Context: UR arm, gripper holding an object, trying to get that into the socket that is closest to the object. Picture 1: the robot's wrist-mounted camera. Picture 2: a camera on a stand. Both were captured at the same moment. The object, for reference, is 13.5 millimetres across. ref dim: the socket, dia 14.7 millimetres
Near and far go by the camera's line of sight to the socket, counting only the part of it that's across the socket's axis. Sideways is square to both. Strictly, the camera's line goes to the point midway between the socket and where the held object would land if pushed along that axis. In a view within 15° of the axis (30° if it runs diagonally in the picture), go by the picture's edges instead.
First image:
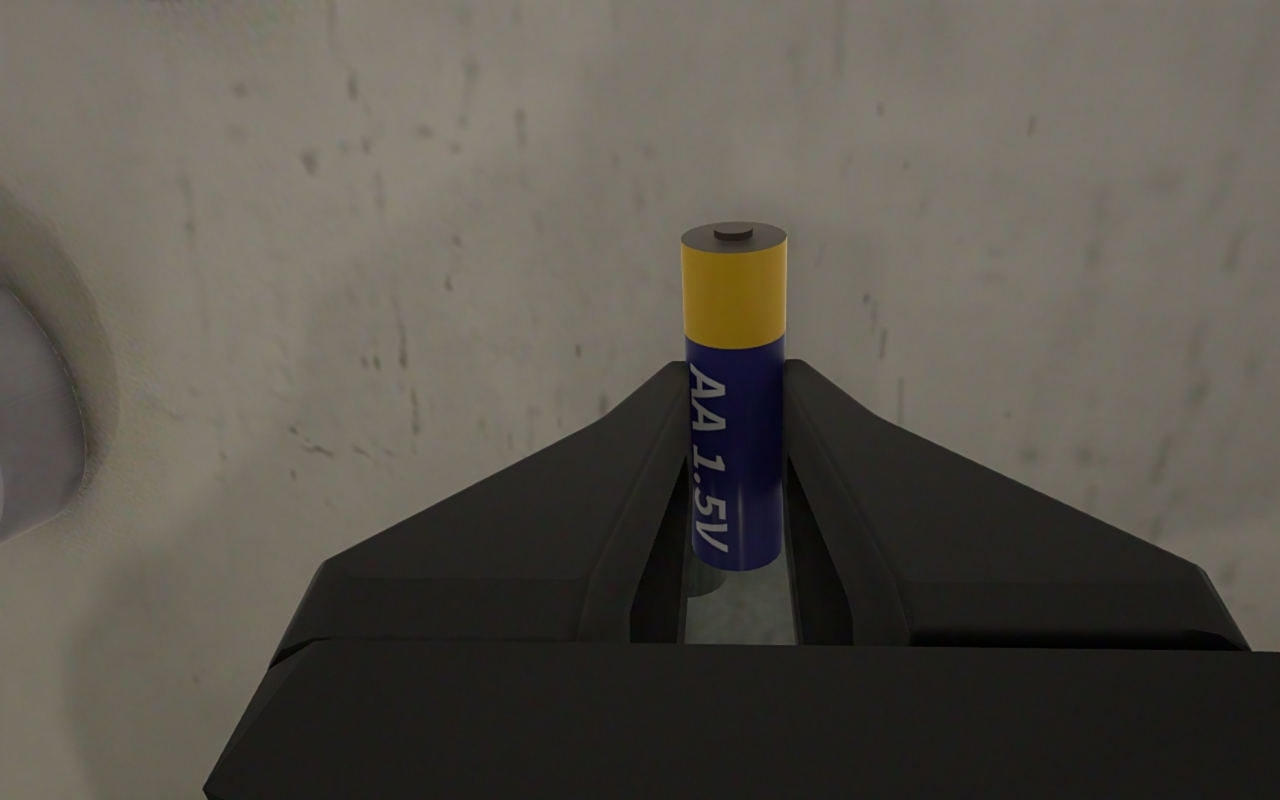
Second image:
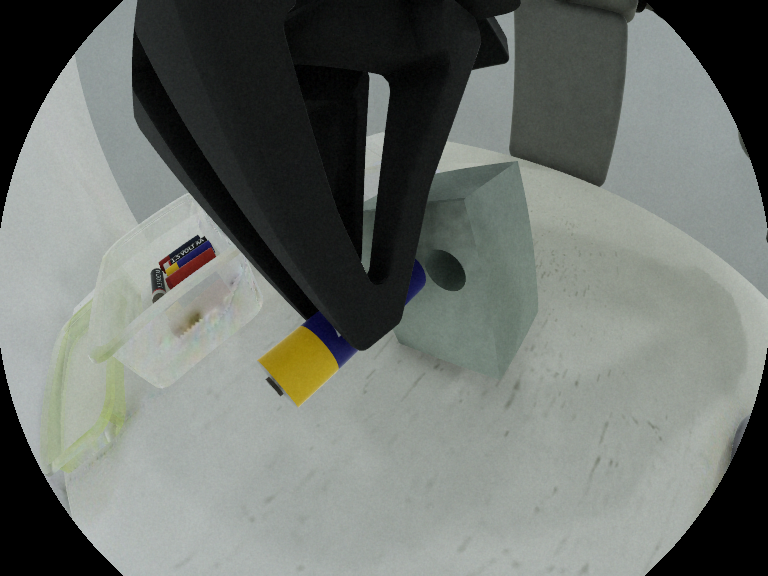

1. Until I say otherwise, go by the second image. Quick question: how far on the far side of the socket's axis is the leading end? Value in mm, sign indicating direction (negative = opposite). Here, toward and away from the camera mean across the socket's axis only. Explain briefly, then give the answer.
The second image: leading end at (407, 271), socket at (444, 271)
The first image: leading end at (737, 545), socket at (680, 569)
Let g be the gap along the axis, d the offset away from the second image's camera, and s the offset downward in the second image
s ≈ -7.4 mm
In the second image it looks 8.1 mm out along the axis: 0.75 g + 0.66 d + 0.04 s = 8.1
In the first image it looks 8.4 mm across the axis (right is positive): 0.77 d - 0.64 s = 8.4
Solving: g = 7.0 mm, d = 4.8 mm
Final answer: 4.8

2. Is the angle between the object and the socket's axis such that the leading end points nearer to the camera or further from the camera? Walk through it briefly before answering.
Leading end at (407, 271)
30 mm back along its center line: (334, 334)
If it were straight, that would be at (331, 336)
The difference has a component of 3.0 px nearer to the camera
At about 1.01 px/mm, that's 3.0 / 1.01 = 3.0 mm
Its tail end leans asin(3.0 / 30) = 6° that way, so its leading end points further from the camera
Final answer: Further
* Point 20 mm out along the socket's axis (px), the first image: (686, 457)
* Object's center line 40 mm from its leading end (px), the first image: (734, 298)
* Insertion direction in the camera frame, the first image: [-0.03, 0.91, 0.41]
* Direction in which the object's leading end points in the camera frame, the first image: [0.06, 0.89, 0.45]
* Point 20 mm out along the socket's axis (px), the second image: (402, 312)
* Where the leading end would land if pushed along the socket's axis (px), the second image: (420, 259)
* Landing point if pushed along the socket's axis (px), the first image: (733, 583)
